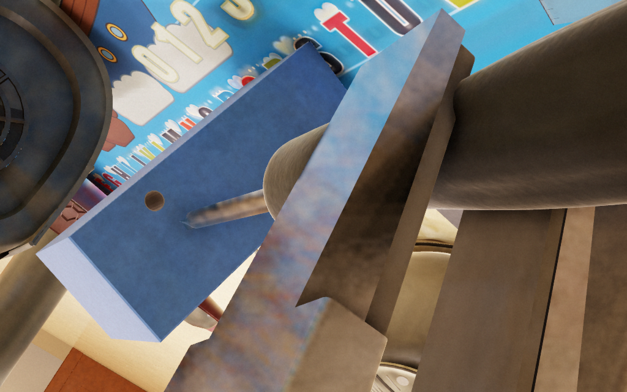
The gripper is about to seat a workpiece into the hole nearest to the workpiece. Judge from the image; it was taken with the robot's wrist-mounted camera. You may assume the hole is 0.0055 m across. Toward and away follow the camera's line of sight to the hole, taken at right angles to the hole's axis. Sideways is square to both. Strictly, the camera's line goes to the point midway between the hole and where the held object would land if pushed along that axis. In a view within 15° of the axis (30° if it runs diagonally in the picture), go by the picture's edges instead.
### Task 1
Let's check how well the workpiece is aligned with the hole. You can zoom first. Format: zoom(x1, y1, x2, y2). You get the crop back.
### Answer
zoom(100, 160, 220, 280)
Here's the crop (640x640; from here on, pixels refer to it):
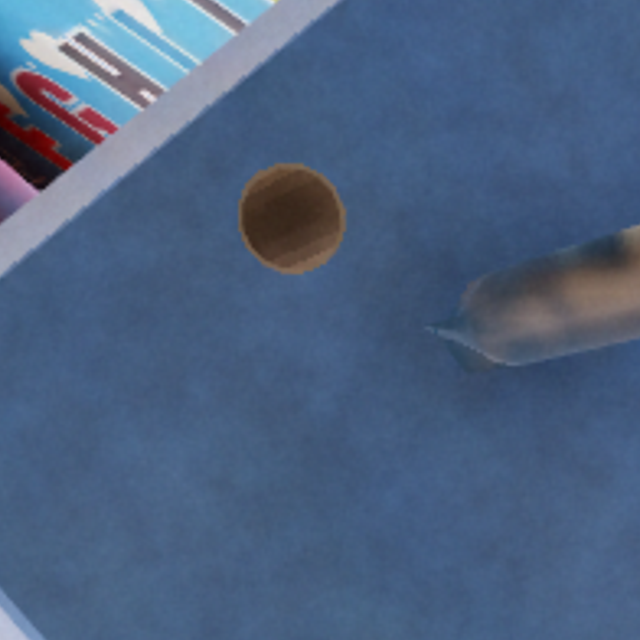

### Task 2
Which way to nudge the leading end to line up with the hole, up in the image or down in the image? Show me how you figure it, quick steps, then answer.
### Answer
Leading end at (446, 333), hole at (291, 218)
Gap along the axis ≈ 16.3 mm
Pushed straight in, it lands at (346, 369)
Its miss has a component of 160.7 px down in the image
Scale that way ≈ 18.68 px/mm
Offset = 160.7 / 18.68 = 8.6 mm
So: Up

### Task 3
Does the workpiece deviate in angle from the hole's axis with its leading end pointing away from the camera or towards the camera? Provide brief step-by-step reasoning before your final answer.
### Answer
If it were straight, the workpiece would be seen about 20° from end-on
It's seen about 18° from end-on
Its back end leans 20 - 18 = 2° towards the camera, so its leading end points away from the camera
So: Away

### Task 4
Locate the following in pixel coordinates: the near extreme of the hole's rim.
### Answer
(245, 236)

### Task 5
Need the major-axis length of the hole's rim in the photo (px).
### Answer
103

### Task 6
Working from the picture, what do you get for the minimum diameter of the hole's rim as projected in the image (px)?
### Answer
96

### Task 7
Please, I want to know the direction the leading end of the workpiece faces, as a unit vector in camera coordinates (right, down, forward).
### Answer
[-0.46, 0.11, 0.88]

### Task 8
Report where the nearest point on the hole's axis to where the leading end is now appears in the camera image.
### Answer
(387, 172)

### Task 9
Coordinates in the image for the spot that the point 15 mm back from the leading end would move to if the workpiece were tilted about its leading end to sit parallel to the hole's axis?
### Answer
(551, 296)
